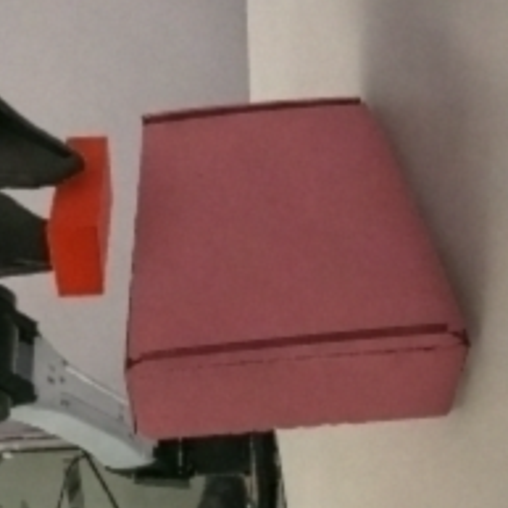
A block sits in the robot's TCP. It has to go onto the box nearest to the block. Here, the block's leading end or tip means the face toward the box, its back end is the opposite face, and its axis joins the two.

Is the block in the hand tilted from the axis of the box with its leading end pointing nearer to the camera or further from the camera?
Further
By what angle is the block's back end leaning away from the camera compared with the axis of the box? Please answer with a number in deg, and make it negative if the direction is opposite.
-2
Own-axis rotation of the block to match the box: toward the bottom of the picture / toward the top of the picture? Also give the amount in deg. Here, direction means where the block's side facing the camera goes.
0°
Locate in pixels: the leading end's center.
(105, 210)
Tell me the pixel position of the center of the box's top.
(138, 249)
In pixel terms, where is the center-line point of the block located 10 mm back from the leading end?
(72, 212)
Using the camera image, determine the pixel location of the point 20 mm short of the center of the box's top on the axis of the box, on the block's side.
(73, 254)
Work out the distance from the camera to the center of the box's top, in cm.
21.7 cm
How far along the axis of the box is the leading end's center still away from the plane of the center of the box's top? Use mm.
8.7 mm
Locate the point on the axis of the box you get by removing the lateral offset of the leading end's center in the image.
(110, 251)
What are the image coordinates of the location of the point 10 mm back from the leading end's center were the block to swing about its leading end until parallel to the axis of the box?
(72, 213)
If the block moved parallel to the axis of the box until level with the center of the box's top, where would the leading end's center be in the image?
(135, 208)
